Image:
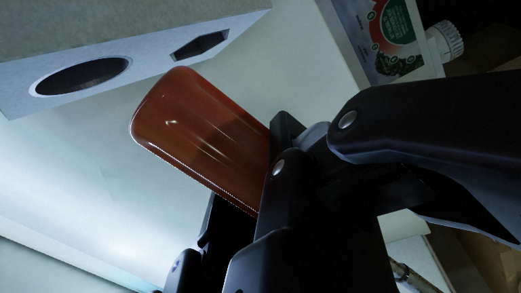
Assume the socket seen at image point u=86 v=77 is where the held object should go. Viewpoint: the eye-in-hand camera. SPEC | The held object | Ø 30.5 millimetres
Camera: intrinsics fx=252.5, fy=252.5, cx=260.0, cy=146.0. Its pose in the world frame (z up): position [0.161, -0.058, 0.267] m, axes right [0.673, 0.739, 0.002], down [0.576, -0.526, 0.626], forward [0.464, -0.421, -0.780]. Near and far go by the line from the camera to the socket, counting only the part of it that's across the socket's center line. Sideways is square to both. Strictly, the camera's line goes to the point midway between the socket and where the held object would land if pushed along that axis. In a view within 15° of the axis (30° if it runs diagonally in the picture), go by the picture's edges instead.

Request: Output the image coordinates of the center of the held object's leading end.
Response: [152, 96]

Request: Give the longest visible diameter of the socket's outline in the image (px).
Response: 98

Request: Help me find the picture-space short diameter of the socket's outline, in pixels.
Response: 26

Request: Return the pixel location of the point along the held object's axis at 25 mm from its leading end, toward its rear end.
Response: [214, 140]

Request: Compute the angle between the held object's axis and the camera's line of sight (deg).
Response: 82

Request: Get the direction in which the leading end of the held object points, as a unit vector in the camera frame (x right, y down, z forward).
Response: [-0.77, -0.58, -0.28]

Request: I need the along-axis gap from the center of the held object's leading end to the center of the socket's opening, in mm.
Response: 18.6

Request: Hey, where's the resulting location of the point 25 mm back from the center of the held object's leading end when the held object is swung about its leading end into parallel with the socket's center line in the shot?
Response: [188, 162]

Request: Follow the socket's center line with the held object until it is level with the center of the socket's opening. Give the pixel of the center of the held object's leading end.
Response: [122, 41]

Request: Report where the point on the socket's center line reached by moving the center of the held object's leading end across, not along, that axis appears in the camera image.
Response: [112, 121]

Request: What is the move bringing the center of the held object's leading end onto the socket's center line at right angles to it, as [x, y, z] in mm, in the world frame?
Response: [-3.7, -26.2, -7.5]

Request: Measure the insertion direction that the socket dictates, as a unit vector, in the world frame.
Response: [-0.89, 0.24, -0.40]

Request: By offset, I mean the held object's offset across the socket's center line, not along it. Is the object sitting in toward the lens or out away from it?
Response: in

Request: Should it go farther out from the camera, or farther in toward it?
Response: Farther out from the camera, 22.5 mm.

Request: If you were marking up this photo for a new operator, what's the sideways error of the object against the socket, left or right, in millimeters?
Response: Right, 15.7 mm

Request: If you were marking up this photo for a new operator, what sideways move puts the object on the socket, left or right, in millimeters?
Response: Left, 15.7 mm

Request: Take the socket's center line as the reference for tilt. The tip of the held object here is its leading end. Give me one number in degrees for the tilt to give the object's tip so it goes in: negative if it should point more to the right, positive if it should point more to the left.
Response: -27°

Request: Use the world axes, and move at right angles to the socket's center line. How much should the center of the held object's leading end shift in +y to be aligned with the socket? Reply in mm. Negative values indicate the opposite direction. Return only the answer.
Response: -26.2

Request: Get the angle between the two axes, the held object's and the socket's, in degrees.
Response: 27
